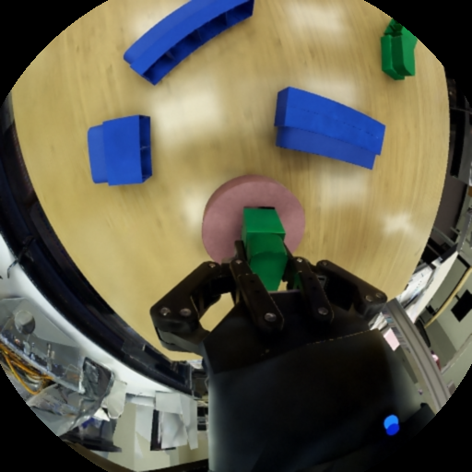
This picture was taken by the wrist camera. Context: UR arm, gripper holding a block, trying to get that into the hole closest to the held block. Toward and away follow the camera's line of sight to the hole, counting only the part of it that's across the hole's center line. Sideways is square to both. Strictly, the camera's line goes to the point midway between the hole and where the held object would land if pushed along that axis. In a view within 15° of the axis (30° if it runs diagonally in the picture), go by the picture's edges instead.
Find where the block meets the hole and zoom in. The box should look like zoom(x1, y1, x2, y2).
zoom(160, 160, 310, 310)
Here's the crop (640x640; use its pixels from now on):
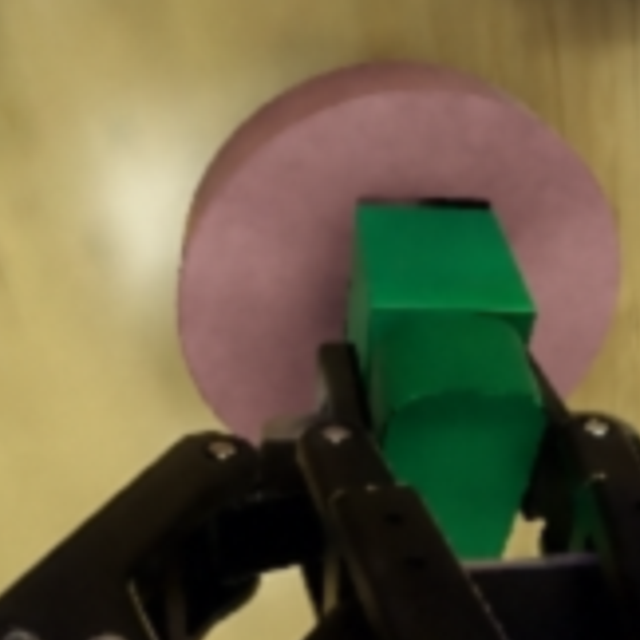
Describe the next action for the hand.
Tilt the block's tail end 6° right and 3° toward the camera, pivoting on its leading end. Shift the block 0.0019 m away from the camera. Then guide it straight in.
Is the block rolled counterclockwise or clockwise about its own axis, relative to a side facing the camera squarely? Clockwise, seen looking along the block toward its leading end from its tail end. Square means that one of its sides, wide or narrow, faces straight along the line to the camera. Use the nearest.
clockwise
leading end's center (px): (411, 322)
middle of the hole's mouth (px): (409, 316)
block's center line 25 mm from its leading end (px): (425, 392)
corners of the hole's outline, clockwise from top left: (357, 195), (491, 199), (451, 415), (336, 418)
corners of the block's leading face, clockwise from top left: (355, 205), (495, 210), (455, 417), (339, 417)
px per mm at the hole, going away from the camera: 3.4
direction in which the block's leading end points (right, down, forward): [-0.03, -0.60, 0.80]
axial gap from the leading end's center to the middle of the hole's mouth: 0.0058 m
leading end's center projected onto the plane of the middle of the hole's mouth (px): (406, 310)
